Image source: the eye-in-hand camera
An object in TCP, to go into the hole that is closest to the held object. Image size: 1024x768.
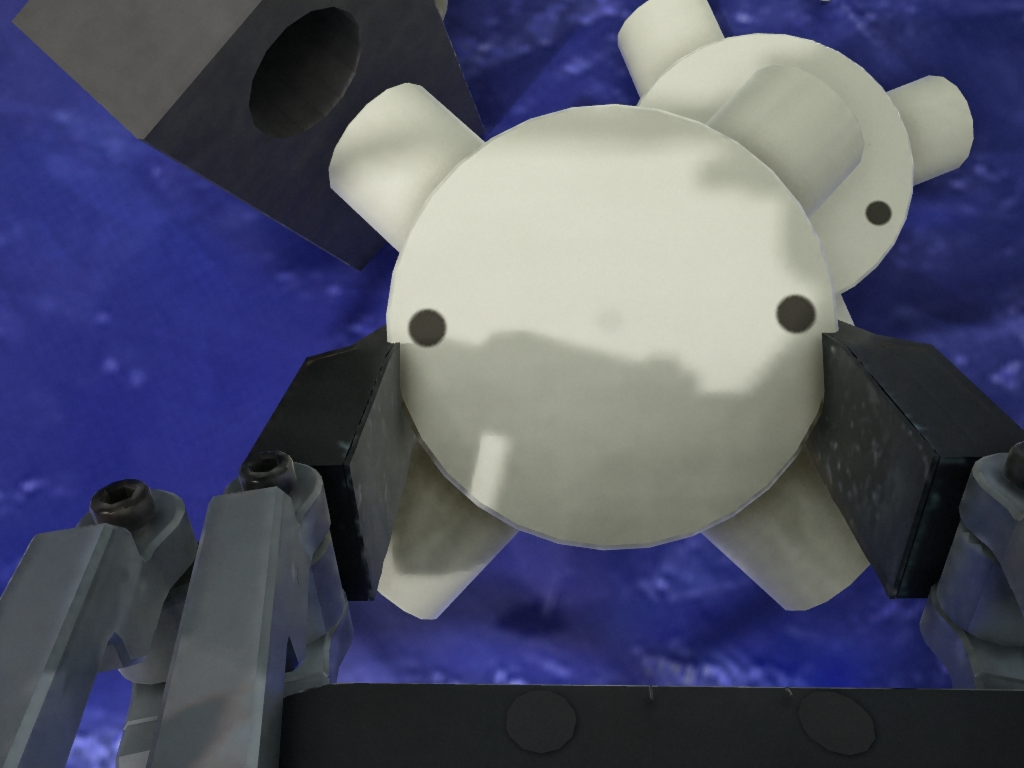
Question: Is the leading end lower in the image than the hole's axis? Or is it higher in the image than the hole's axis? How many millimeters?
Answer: 0.3 mm lower
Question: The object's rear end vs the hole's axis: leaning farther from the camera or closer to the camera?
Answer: farther
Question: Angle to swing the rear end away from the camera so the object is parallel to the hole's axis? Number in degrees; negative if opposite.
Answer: -2
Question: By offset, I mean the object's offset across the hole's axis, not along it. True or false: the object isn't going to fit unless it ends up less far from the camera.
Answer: True
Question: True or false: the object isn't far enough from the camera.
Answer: False
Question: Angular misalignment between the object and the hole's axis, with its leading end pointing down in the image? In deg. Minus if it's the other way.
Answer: -1
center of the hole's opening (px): [308, 76]
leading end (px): [377, 139]
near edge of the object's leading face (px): [352, 117]
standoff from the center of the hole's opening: 13.4 mm
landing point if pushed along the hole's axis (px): [325, 93]
